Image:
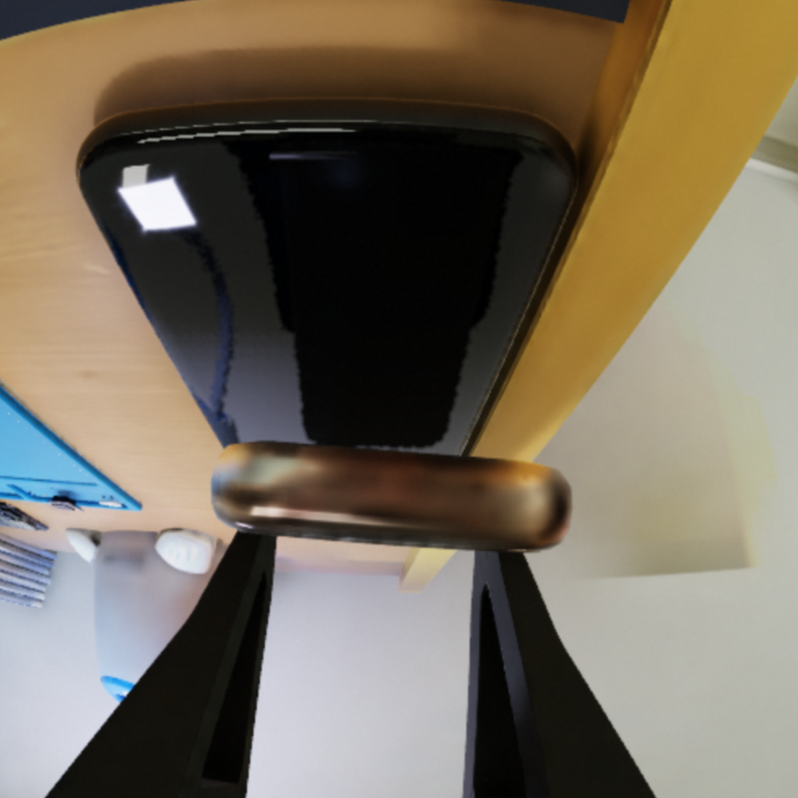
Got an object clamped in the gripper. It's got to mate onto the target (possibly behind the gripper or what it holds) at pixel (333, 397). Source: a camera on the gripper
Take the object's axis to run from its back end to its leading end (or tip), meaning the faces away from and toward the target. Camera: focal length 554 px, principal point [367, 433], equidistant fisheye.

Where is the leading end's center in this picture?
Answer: [381, 486]
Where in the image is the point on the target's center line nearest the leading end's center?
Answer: [328, 483]
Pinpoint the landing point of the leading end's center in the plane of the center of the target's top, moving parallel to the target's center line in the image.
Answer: [383, 399]
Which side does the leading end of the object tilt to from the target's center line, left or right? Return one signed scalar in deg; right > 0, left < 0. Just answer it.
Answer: 2
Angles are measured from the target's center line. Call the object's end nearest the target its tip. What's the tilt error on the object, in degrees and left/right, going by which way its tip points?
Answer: 2° right
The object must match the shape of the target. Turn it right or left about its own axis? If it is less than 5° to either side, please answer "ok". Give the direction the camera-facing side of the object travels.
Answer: ok
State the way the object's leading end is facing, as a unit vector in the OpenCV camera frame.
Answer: [0.08, -0.98, 0.18]
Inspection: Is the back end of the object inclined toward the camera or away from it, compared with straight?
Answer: The back end is inclined 13° away from the camera.
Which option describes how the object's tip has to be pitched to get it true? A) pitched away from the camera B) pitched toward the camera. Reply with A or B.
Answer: A
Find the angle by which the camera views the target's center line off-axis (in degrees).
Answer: 64°
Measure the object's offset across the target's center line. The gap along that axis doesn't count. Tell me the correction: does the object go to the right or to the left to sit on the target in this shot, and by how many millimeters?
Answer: To the left, 10.9 millimeters
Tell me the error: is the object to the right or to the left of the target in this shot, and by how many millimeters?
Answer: To the right, 10.9 millimeters
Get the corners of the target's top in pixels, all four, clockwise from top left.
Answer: [51, 150], [597, 149], [443, 493], [243, 486]
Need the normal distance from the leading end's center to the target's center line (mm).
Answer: 10.9 mm
